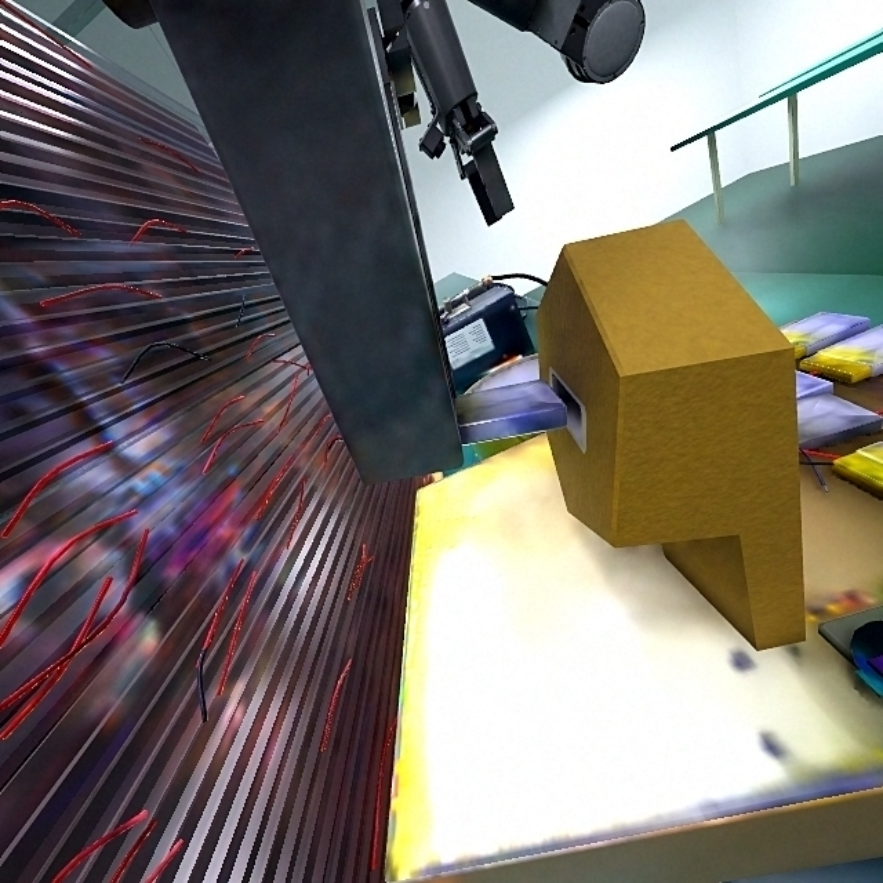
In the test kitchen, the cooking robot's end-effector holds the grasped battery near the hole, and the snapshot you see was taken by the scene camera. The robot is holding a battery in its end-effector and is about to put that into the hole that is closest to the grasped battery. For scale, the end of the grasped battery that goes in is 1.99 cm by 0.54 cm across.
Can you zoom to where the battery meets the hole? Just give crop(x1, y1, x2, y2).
crop(190, 90, 620, 520)
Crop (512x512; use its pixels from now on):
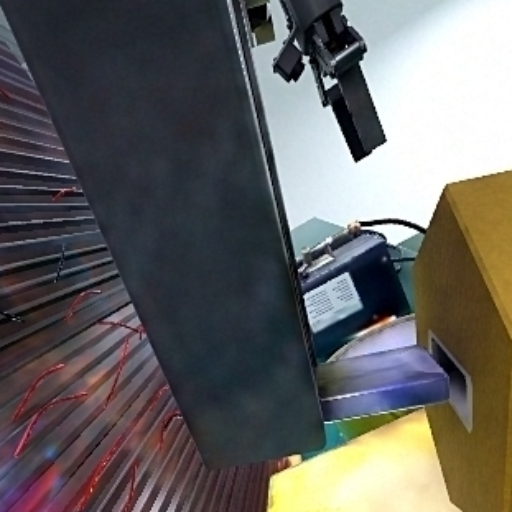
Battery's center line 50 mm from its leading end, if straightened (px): (190, 409)
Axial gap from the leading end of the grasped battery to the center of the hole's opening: 2 mm
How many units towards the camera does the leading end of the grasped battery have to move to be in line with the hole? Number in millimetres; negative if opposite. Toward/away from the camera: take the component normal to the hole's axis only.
-1
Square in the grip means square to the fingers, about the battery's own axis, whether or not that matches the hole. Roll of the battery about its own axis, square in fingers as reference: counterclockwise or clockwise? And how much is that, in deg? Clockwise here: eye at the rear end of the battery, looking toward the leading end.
Counterclockwise, 2°
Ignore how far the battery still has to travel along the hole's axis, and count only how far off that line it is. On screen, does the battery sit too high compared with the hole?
Yes
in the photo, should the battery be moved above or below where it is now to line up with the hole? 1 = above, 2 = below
2
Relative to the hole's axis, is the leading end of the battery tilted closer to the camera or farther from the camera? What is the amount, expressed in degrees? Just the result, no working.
0°
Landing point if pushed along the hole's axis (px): (446, 367)
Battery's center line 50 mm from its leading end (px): (192, 415)
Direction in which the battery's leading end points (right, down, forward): [0.98, -0.18, -0.13]
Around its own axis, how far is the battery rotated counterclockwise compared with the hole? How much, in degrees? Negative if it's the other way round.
2
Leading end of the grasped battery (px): (436, 369)
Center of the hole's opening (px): (447, 375)
